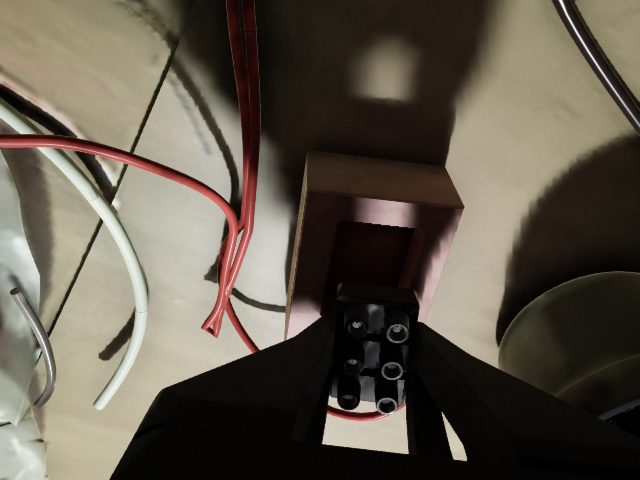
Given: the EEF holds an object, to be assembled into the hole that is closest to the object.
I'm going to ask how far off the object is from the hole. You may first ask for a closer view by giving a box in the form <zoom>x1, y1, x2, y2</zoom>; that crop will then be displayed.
<zoom>210, 160, 510, 460</zoom>
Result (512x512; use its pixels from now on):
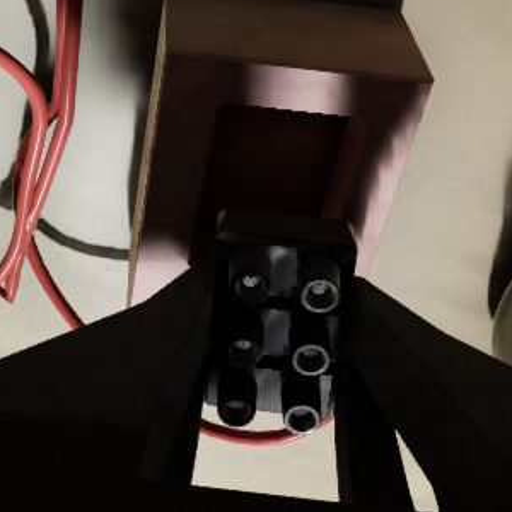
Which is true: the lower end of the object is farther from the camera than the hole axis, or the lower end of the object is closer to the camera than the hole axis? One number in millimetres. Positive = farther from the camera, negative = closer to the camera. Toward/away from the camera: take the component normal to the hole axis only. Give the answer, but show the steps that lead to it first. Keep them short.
Leading end at [275, 297], hole at [272, 198]
Gap along the axis ≈ 5.8 mm
Pushed straight in, it lands at [272, 273]
Its miss has a component of 73.5 px farther from the camera
Scale that way ≈ 4.65 px/mm
Offset = 73.5 / 4.65 = 15.8 mm
=> 15.8
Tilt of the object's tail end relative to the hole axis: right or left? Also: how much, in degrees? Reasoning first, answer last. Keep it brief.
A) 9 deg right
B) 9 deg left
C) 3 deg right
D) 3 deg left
Leading end at [275, 297]
10 mm back along its center line: [276, 331]
If it were straight, that would be at [281, 343]
The difference has a component of 3.7 px left
At about 6.55 px/mm, that's 3.7 / 6.55 = 0.6 mm
Its tail end leans asin(0.6 / 10) = 3° that way, so its leading end points right
=> D
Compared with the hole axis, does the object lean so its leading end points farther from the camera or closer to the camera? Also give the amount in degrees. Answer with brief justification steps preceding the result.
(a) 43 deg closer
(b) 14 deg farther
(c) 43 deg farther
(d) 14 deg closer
Leading end at [275, 297]
10 mm back along its center line: [276, 331]
If it were straight, that would be at [281, 343]
The difference has a component of 11.3 px closer to the camera
At about 4.55 px/mm, that's 11.3 / 4.55 = 2.5 mm
Its tail end leans asin(2.5 / 10) = 14° that way, so its leading end points farther from the camera
=> b
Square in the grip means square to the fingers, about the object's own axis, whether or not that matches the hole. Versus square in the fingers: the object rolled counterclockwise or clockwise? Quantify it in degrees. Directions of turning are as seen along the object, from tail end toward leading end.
0 deg
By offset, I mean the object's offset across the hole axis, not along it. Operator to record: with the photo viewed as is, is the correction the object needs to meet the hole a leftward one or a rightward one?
Rightward
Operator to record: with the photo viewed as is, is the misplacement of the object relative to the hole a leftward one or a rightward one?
Leftward
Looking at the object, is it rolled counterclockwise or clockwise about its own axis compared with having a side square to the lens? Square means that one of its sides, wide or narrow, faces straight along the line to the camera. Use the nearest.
Clockwise
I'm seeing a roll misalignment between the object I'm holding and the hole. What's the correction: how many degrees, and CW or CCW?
4° CW
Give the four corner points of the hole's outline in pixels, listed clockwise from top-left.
[217, 101], [370, 118], [320, 282], [186, 269]
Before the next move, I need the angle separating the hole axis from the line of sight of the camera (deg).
39 deg
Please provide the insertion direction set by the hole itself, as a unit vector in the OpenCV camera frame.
[-0.02, -0.56, 0.83]
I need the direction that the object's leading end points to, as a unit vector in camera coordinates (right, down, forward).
[0.08, -0.35, 0.93]
